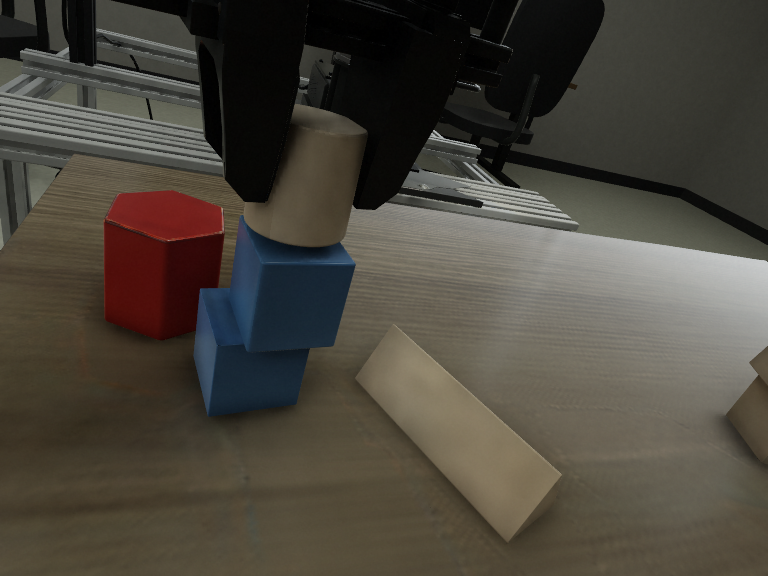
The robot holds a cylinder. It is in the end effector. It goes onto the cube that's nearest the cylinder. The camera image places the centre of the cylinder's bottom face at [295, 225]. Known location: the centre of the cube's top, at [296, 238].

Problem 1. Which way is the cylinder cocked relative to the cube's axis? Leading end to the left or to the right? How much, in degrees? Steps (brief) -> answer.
Leading end at [295, 225]
30 mm back along its center line: [313, 119]
If it were straight, that would be at [315, 120]
The difference has a component of 2.1 px to the left
At about 3.95 px/mm, that's 2.1 / 3.95 = 0.5 mm
Its rear end leans asin(0.5 / 30) = 1° that way, so its leading end points to the right
So: 1° right
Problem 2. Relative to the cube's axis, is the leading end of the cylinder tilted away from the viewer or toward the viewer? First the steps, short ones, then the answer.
If it were straight, the cylinder would be seen about 66° from end-on
It's seen about 67° from end-on
Its rear end leans 67 - 66 = 1° away from the viewer, so its leading end points toward the viewer
So: Toward
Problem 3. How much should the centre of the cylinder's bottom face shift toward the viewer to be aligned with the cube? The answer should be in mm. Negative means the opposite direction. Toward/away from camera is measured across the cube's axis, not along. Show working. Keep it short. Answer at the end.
Leading end at [295, 225], cube at [296, 238]
Gap along the axis ≈ 3.1 mm
Pushed straight on, it lands at [293, 235]
Its miss has a component of 2.5 px away from the viewer
Scale that way ≈ 1.49 px/mm
Offset = 2.5 / 1.49 = 1.7 mm
So: +1.7
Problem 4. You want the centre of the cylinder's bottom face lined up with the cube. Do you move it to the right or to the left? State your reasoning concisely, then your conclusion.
Leading end at [295, 225], cube at [296, 238]
Gap along the axis ≈ 3.1 mm
Pushed straight on, it lands at [293, 235]
Its miss has a component of 3.7 px to the left
Scale that way ≈ 3.53 px/mm
Offset = 3.7 / 3.53 = 1.0 mm
So: Right
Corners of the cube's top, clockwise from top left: [238, 213], [324, 218], [358, 264], [261, 262]
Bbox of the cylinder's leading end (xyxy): [243, 205, 344, 248]
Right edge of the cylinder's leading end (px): [345, 235]
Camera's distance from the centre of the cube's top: 14.6 cm
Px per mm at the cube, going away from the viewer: 1.5
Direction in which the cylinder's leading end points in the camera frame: [-0.24, 0.86, 0.46]
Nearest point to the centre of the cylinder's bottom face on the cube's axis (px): [298, 228]
